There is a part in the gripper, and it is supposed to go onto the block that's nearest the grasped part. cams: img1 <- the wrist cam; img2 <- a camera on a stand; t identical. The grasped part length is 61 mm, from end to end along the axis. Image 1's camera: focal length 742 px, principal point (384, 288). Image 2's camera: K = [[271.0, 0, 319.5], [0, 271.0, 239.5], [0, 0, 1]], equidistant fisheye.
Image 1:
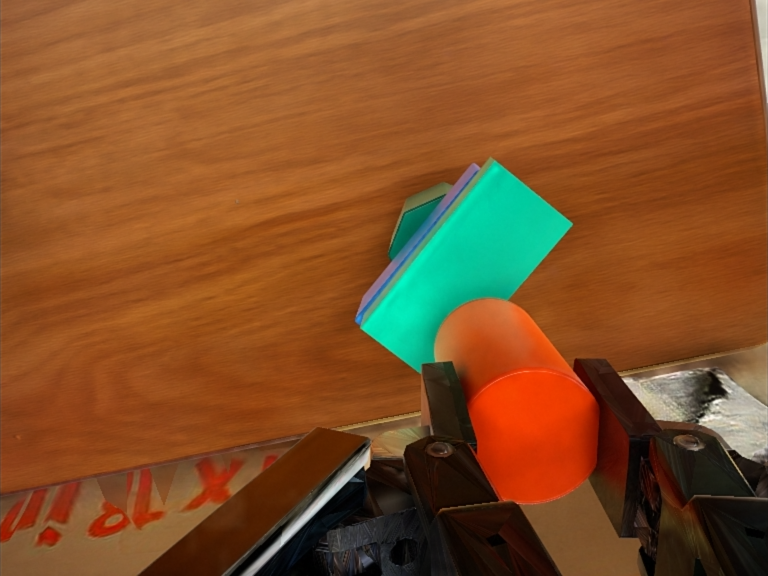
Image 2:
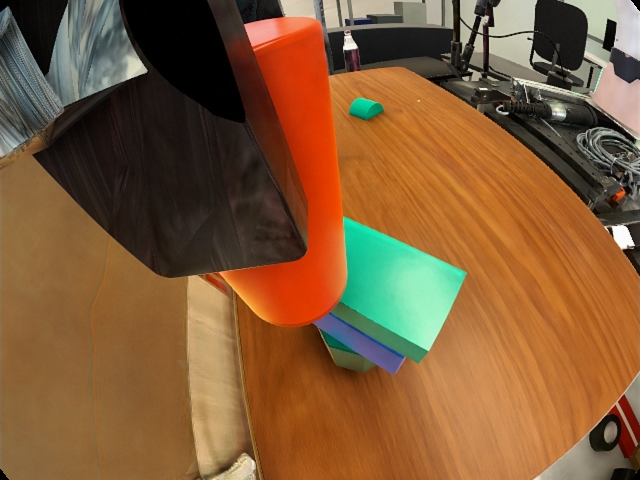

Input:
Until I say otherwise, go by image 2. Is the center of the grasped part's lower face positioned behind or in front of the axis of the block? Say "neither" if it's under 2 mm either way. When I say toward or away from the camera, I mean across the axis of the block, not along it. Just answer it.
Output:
in front
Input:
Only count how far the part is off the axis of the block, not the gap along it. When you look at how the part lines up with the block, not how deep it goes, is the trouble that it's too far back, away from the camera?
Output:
No
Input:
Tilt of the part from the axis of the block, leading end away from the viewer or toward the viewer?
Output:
away
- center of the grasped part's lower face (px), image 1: (486, 348)
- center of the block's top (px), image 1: (463, 277)
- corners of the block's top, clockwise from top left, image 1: (494, 159), (574, 223), (435, 385), (358, 327)
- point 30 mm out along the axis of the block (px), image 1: (470, 304)
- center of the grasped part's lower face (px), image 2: (294, 277)
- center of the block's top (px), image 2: (360, 263)
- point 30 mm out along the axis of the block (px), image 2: (357, 187)
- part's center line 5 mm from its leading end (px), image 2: (290, 268)
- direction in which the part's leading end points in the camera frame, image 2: [0.12, 0.58, 0.80]
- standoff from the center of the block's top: 5.9 mm
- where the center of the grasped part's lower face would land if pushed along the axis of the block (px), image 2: (298, 287)
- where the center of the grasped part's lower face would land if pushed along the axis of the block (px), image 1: (485, 341)
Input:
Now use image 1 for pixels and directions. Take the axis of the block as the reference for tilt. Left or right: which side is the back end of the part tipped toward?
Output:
Right
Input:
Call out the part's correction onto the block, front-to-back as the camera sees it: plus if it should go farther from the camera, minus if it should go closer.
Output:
-20.0 mm
